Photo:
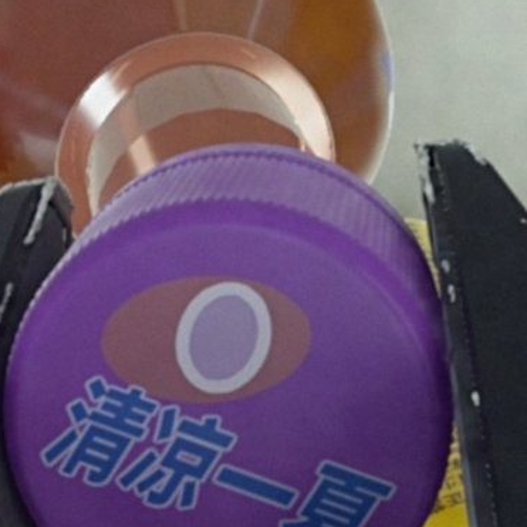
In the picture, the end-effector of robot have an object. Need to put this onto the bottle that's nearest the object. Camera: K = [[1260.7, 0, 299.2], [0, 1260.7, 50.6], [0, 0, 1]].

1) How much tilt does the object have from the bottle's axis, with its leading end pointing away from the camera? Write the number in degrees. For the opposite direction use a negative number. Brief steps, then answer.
Leading end at (250, 329)
10 mm back along its center line: (237, 379)
If it were straight, that would be at (271, 395)
The difference has a component of 24.3 px toward the camera
At about 12.86 px/mm, that's 24.3 / 12.86 = 1.9 mm
Its tail end leans asin(1.9 / 10) = 11° that way, so its leading end points away from the camera
So: 11

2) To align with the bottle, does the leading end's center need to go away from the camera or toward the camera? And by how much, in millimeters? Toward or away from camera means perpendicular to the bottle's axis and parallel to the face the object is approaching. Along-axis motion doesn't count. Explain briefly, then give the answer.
Leading end at (250, 329), bottle at (216, 223)
Gap along the axis ≈ 29.6 mm
Pushed straight on, it lands at (206, 193)
Its miss has a component of 31.9 px toward the camera
Scale that way ≈ 9.34 px/mm
Offset = 31.9 / 9.34 = 3.4 mm
So: Away, 3.4 mm

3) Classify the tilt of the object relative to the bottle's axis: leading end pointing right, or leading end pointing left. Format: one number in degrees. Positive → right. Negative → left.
11
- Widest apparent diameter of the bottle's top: 244 px
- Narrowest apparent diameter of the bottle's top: 223 px
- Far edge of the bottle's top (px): (249, 328)
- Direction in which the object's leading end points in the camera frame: [0.05, -0.12, 0.99]
